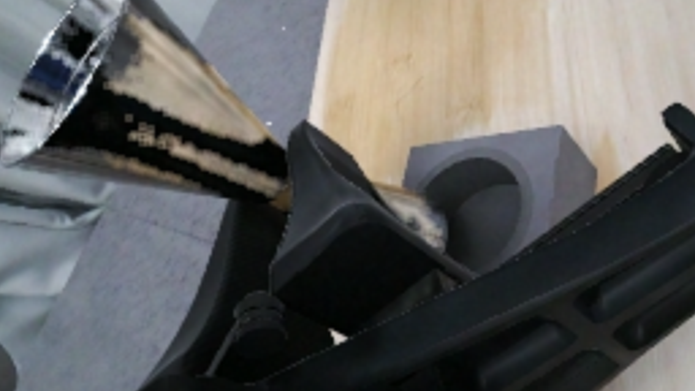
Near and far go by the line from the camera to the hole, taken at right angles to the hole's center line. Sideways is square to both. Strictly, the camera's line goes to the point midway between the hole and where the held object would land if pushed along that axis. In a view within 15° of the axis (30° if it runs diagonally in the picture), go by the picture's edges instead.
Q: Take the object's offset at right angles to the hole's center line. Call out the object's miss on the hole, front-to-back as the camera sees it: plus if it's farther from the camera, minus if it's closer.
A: +11.2 mm
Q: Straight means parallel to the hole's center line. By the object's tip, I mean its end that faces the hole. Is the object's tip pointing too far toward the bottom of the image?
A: No
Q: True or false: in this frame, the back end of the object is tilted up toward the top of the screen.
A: False
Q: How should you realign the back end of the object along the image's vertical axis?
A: Tilt it up
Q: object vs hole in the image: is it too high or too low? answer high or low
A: low
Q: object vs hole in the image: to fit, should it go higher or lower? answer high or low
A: high
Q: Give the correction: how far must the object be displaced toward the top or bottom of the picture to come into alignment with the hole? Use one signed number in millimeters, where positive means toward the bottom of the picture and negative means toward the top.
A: -21.1 mm
